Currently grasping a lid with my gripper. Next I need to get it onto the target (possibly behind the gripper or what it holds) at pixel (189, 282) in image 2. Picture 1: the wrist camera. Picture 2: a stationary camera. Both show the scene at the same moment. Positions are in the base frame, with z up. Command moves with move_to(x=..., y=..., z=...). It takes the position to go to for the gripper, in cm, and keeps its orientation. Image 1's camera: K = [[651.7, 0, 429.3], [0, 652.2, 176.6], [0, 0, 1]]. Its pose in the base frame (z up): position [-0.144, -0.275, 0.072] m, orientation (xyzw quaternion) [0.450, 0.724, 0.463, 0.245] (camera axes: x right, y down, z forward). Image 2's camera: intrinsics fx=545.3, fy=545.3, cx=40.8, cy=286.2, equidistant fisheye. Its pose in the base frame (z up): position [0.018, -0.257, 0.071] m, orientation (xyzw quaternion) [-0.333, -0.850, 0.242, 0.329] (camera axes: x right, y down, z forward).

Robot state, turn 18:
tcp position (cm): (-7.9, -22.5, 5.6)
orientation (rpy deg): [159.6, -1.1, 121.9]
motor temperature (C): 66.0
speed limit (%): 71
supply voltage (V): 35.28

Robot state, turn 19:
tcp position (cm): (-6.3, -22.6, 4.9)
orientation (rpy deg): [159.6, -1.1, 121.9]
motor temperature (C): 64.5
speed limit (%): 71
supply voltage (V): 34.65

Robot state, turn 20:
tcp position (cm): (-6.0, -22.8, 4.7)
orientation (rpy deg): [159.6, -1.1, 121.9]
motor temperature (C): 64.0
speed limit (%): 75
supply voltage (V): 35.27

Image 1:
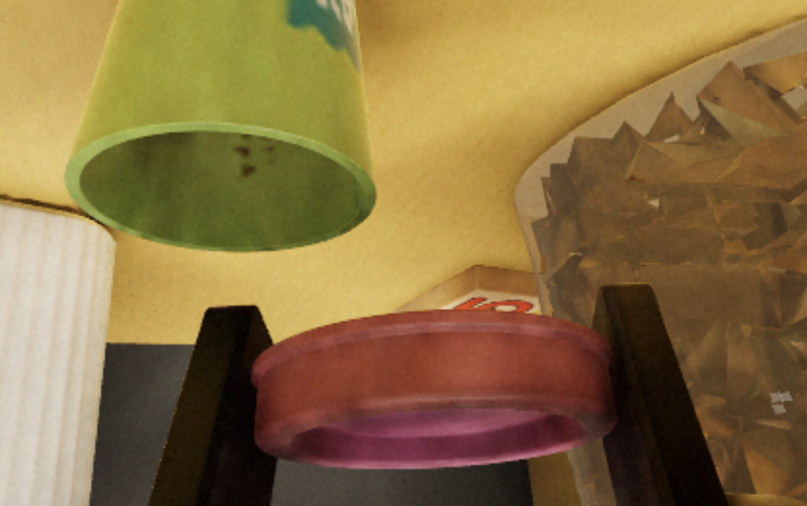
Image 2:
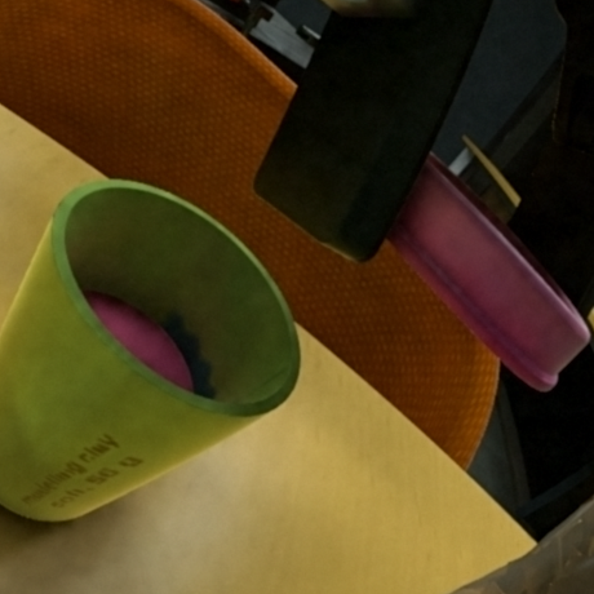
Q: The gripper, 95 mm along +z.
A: move_to(x=-6.0, y=-22.8, z=14.2)
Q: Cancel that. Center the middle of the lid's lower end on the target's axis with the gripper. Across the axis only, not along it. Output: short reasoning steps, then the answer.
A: Now at (-6.0, -22.8, 4.7)
Move by (1.1, -2.7, 0.0)
x: -6.0 + 1.1 = -4.9
y: -22.8 - 2.7 = -25.5
z: 4.7 + 0.0 = 4.7
=> move_to(x=-4.9, y=-25.5, z=4.7)
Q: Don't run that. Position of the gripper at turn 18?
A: (-7.9, -22.5, 5.6)
